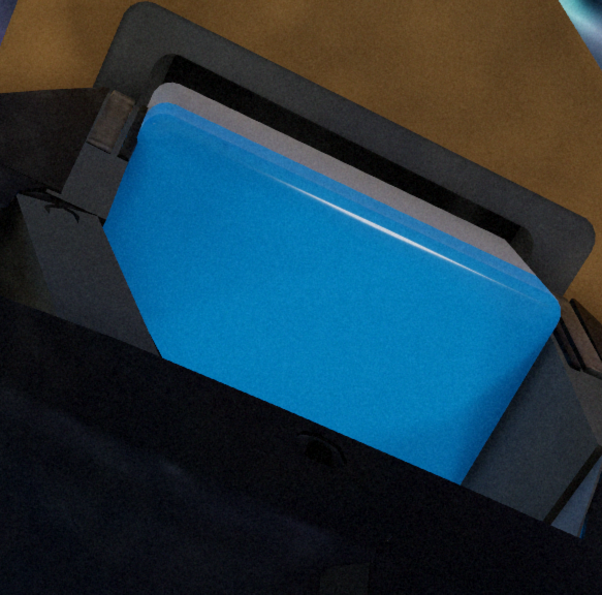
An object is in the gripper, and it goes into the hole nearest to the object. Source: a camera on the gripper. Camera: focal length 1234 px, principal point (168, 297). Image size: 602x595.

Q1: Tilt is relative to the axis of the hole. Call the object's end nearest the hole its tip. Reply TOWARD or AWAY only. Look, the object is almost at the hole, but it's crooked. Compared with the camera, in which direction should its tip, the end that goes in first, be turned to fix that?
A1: TOWARD

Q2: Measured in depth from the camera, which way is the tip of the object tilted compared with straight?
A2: Away from the camera

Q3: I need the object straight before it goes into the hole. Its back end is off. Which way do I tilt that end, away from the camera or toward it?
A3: Away from the camera.

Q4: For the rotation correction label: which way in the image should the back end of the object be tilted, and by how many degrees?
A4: Left, 9°
